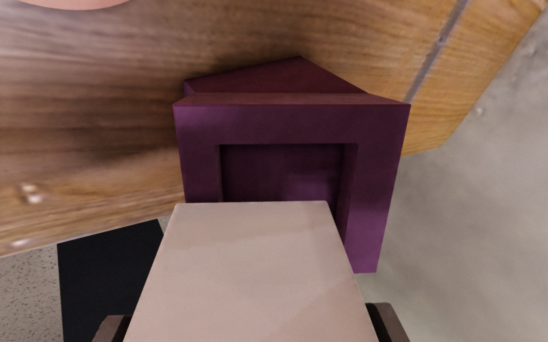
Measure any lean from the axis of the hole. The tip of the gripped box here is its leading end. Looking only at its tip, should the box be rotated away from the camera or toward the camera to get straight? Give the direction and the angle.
Away from the camera, 10°

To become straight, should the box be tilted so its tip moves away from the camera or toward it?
It should be tilted so its tip moves away from the camera.

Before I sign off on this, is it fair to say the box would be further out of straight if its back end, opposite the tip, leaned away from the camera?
Yes

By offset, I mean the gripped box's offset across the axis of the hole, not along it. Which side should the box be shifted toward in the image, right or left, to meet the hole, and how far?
Right, 15 mm

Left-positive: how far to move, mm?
-15 mm

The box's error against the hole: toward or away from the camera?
Away

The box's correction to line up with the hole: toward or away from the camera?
Toward
